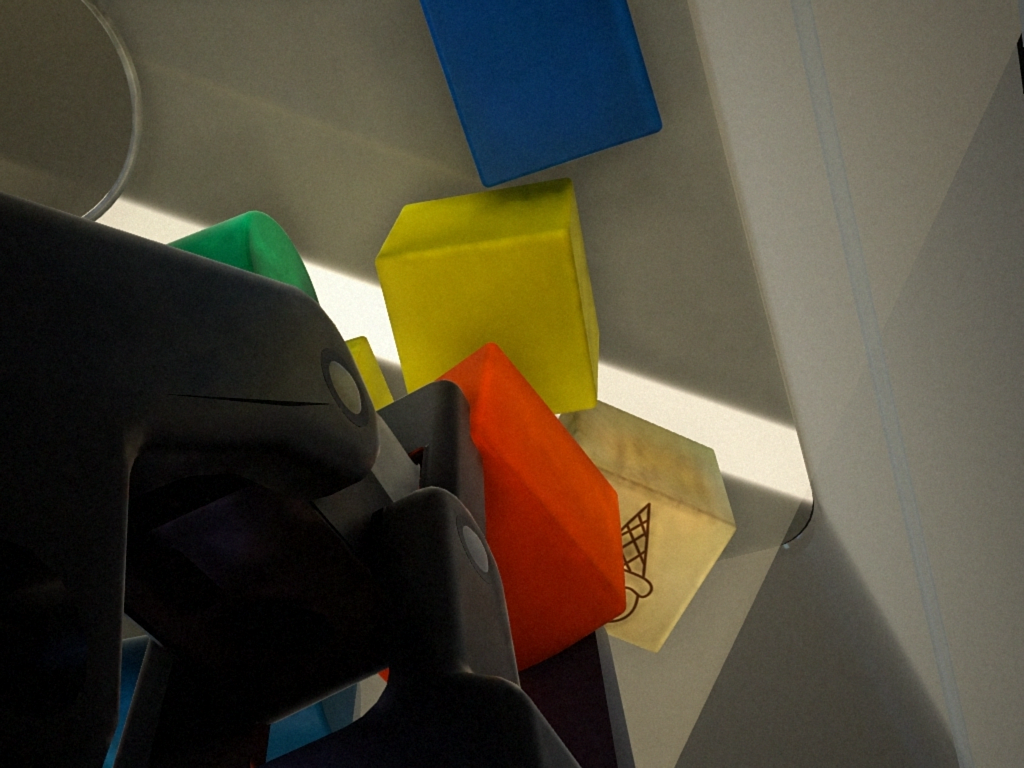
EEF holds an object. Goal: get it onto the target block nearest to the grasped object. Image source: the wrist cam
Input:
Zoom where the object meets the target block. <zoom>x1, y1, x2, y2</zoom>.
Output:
<zoom>150, 80, 680, 610</zoom>
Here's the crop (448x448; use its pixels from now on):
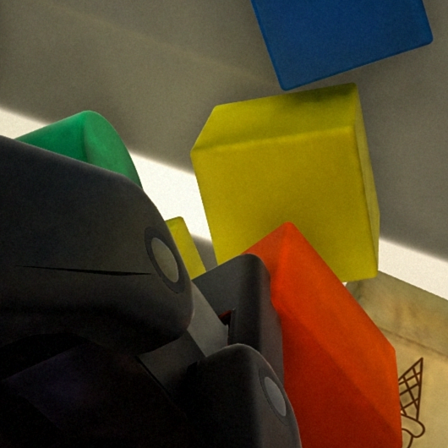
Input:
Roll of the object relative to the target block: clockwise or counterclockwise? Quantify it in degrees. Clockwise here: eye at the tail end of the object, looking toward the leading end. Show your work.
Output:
Across its leading end, its midline runs from [199, 383] to [346, 284]
Matched to the target block, that would run from [180, 348] to [364, 321]
So it's rolled about 27° counterclockwise
Final answer: counterclockwise, 27°
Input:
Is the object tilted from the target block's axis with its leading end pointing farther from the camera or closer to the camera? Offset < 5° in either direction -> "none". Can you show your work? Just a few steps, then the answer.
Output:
If it were straight, the object would be seen about 29° from end-on
It's seen about 29° from end-on
Its tail end leans 29 - 29 = 0°
Final answer: none
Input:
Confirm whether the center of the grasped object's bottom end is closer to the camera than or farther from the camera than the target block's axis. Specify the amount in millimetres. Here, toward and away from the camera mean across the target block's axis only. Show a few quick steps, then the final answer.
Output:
Leading end at [271, 335], target block at [287, 218]
Gap along the axis ≈ 27.6 mm
Pushed straight on, it lands at [279, 262]
Its miss has a component of 45.2 px farther from the camera
Scale that way ≈ 4.95 px/mm
Offset = 45.2 / 4.95 = 9.1 mm
Final answer: farther, 9.1 mm
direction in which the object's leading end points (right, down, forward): [0.03, -0.41, 0.91]
